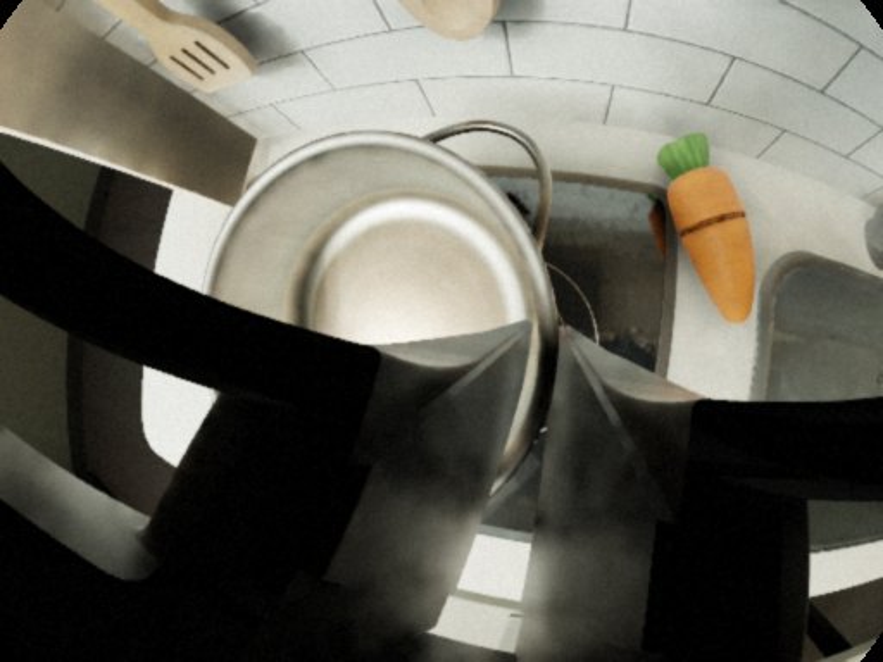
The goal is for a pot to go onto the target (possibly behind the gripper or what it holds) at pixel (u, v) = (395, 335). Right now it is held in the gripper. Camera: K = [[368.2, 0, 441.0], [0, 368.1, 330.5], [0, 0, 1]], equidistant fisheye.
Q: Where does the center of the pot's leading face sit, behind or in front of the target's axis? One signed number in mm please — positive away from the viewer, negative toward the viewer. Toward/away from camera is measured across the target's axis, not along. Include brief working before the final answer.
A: Leading end at (401, 328), target at (395, 335)
Gap along the axis ≈ 38.3 mm
Pushed straight on, it lands at (428, 332)
Its miss has a component of 32.7 px toward the viewer
Scale that way ≈ 1.84 px/mm
Offset = 32.7 / 1.84 = 17.8 mm
Answer: -17.8
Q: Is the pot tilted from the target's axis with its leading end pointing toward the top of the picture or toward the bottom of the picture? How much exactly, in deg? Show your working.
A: Leading end at (401, 328)
30 mm back along its center line: (365, 335)
If it were straight, that would be at (368, 322)
The difference has a component of 12.7 px toward the bottom of the picture
At about 3.03 px/mm, that's 12.7 / 3.03 = 4.2 mm
Its rear end leans asin(4.2 / 30) = 8° that way, so its leading end points toward the top of the picture
Answer: up, 8°
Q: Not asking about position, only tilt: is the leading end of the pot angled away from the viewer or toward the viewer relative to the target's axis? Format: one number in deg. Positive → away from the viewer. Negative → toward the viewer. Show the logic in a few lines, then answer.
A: If it were straight, the pot would be seen about 22° from end-on
It's seen about 23° from end-on
Its rear end leans 23 - 22 = 1° away from the viewer, so its leading end points toward the viewer
Answer: -1
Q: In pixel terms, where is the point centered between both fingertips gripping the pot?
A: (543, 335)
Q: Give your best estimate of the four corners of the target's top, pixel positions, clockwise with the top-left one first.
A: (251, 183), (665, 196), (613, 544), (214, 433)
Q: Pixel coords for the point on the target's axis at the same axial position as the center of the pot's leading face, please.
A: (361, 332)
